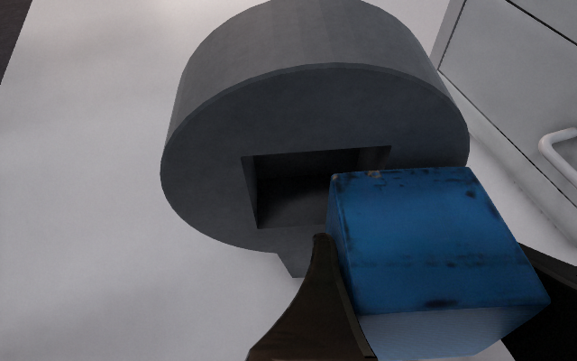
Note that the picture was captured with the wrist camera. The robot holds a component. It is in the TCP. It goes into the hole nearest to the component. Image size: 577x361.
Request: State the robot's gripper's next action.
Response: Tilt the component's back end 6 deg away from the camera, pivoting on its leading end. Shift the component 2.71 cm left and 1.41 cm toward the camera. Then slide it straight in.
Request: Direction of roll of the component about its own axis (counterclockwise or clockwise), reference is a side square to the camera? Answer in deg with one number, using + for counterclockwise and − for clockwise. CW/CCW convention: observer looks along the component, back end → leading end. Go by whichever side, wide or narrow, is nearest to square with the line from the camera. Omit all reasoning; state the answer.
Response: -21
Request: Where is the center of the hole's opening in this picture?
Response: (314, 193)
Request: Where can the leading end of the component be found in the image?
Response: (386, 210)
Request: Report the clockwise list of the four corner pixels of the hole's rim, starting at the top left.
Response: (239, 156), (392, 145), (367, 220), (257, 229)
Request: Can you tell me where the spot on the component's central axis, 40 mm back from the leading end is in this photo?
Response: (417, 308)
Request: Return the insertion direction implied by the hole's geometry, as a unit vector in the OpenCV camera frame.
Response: [-0.07, -0.80, 0.60]
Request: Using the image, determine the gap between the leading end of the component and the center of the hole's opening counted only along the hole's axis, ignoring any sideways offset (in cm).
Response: 0.60 cm
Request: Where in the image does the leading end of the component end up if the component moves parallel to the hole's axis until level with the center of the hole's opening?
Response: (383, 198)
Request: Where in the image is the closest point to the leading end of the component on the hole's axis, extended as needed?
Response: (315, 206)
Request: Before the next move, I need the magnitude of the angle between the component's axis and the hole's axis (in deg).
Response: 6 deg
